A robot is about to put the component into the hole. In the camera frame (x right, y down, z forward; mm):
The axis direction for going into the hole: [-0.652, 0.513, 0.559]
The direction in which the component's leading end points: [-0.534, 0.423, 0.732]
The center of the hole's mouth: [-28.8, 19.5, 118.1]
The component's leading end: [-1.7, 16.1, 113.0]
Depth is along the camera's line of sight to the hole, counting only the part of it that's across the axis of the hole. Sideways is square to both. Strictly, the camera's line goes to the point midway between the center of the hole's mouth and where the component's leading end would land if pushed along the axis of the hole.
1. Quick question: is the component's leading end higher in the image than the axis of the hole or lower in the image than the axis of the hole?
Lower
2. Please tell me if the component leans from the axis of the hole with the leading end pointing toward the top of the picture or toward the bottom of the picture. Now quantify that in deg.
1° up
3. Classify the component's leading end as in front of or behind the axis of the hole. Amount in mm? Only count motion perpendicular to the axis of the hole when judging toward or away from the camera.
10 mm behind
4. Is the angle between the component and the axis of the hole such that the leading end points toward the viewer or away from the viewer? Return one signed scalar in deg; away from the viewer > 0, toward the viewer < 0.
13
